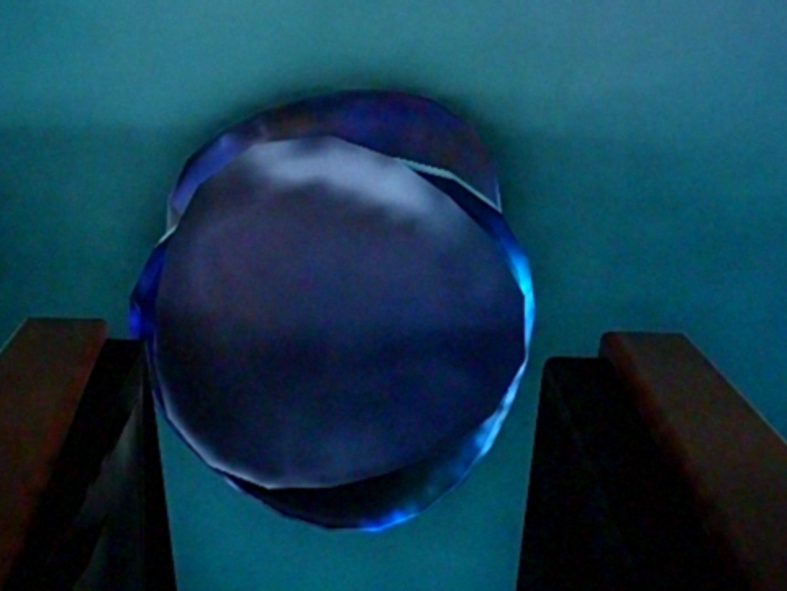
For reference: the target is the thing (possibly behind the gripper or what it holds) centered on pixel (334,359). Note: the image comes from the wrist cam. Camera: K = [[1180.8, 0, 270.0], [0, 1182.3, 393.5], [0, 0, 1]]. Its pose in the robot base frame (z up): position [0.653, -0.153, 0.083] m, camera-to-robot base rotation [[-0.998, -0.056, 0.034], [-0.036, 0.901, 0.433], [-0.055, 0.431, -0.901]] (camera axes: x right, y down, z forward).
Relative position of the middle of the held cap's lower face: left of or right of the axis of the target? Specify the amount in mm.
0 mm
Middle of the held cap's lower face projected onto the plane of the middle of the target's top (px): (329, 304)
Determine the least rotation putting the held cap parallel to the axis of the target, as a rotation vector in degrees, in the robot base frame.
[0, 2, 0]
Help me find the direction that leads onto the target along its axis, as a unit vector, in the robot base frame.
[0.00, 0.00, -1.00]
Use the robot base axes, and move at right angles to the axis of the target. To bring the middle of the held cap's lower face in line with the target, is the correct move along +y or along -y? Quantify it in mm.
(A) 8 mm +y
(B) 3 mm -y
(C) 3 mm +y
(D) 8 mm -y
C
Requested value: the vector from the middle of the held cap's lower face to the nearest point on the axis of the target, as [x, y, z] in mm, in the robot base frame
[-0.5, 3.3, 0.0]
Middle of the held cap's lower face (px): (329, 322)
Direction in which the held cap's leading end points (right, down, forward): [0.03, -0.43, 0.90]
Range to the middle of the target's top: 6.8 cm
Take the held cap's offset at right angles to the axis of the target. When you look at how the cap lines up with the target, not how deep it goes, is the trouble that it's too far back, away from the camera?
No
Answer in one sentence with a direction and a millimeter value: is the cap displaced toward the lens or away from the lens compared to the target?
It is displaced 3 mm toward the lens.
